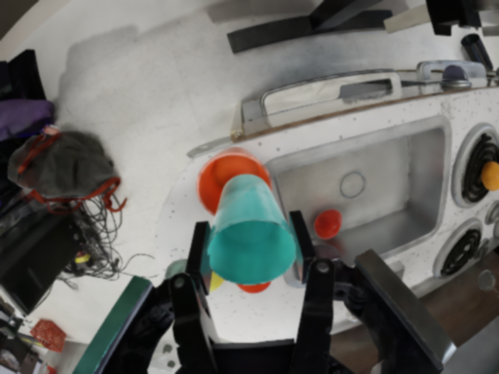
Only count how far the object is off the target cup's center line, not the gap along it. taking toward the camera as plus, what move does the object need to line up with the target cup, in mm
+4.7 mm
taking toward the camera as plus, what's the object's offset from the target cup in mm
-4.7 mm
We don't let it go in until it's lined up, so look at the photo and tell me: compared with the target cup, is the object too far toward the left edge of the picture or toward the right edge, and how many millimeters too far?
Toward the right edge, 9.0 mm
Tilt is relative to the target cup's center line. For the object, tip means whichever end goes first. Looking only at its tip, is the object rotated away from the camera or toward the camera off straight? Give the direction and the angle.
Toward the camera, 2°
